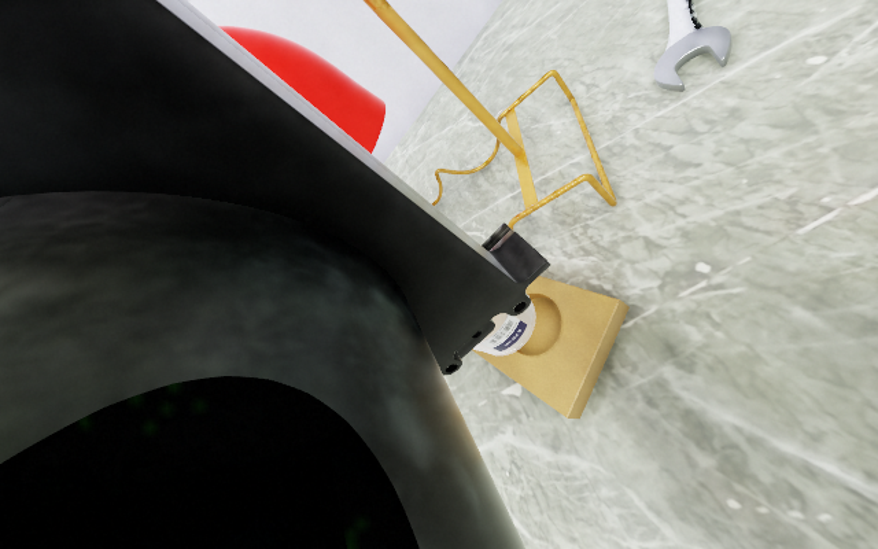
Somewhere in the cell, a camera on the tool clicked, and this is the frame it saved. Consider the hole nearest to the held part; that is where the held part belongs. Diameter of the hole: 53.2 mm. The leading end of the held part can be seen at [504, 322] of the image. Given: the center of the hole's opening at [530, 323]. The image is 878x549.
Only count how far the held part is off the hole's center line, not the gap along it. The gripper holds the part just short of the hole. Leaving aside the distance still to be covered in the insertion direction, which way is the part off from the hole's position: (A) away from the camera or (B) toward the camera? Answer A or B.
B
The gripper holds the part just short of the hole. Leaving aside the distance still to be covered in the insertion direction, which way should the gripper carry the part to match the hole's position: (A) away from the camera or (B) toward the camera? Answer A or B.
A
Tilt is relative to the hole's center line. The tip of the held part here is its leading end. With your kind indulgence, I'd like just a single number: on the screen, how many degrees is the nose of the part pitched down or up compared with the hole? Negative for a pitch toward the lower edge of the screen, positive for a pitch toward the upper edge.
-8°
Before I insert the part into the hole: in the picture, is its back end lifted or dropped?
Lifted
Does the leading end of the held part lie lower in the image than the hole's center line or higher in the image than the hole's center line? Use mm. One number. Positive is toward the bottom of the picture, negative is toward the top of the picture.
6.4
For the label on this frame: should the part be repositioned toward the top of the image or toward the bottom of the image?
Top
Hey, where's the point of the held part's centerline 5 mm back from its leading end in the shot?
[500, 319]
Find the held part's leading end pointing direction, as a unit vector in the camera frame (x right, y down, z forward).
[0.68, 0.45, 0.58]
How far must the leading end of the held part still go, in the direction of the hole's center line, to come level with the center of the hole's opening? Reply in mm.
48.1 mm
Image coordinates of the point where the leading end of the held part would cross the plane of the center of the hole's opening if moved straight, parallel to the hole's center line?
[539, 335]
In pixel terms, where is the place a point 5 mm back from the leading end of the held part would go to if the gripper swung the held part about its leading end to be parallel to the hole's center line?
[499, 320]
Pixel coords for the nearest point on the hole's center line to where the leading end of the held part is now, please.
[495, 309]
